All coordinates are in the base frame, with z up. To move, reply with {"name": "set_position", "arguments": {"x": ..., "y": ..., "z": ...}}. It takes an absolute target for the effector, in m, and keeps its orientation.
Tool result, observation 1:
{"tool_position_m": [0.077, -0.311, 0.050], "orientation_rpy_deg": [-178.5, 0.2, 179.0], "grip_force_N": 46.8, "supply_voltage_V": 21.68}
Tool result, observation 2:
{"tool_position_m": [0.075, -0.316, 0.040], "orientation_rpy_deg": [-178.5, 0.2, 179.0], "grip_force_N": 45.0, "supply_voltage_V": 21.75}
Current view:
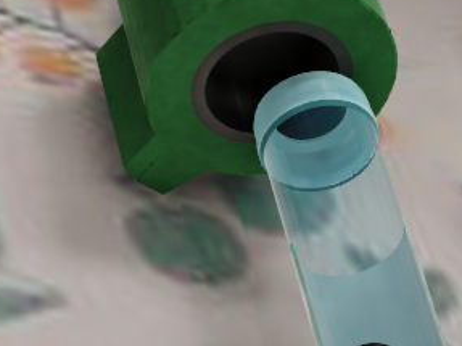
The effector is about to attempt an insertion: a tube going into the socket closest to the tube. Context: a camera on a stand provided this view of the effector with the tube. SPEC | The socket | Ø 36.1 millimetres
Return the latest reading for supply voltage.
21.75 V
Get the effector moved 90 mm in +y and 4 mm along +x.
{"name": "set_position", "arguments": {"x": 0.079, "y": -0.226, "z": 0.040}}
